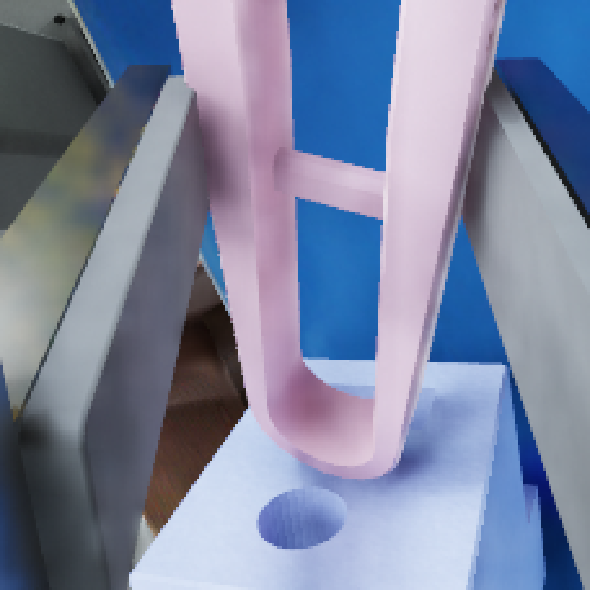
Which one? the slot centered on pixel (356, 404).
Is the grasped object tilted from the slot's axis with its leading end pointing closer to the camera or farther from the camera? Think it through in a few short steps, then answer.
If it were straight, the grasped object would be seen about 59° from end-on
It's seen about 31° from end-on
Its back end leans 59 - 31 = 28° closer to the camera, so its leading end points farther from the camera
=> farther

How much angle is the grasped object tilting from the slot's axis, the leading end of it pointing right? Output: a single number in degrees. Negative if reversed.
-6

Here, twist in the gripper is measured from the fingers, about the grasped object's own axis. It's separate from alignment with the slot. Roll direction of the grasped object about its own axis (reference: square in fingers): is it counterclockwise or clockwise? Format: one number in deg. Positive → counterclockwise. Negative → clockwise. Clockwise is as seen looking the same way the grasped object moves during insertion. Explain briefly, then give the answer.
Across its leading end, its midline runs from [298, 425] to [371, 452]
Square in the fingers, that would run from [295, 438] to [373, 438]
So it's rolled about 22° clockwise
=> -22

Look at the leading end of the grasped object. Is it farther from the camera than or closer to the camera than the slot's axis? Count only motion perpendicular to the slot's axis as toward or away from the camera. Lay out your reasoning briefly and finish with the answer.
Leading end at [334, 438], slot at [356, 404]
Gap along the axis ≈ 3.7 mm
Pushed straight in, it lands at [338, 465]
Its miss has a component of 58.1 px closer to the camera
Scale that way ≈ 4.08 px/mm
Offset = 58.1 / 4.08 = 14.2 mm
=> closer

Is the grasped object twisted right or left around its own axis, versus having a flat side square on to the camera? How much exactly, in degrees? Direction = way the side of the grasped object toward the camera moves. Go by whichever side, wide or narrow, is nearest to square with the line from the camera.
20 deg left
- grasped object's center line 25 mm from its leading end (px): [334, 310]
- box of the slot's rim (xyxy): [273, 382, 437, 429]
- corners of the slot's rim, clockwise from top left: [297, 382], [437, 388], [424, 429], [273, 420]
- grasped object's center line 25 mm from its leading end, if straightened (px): [305, 252]
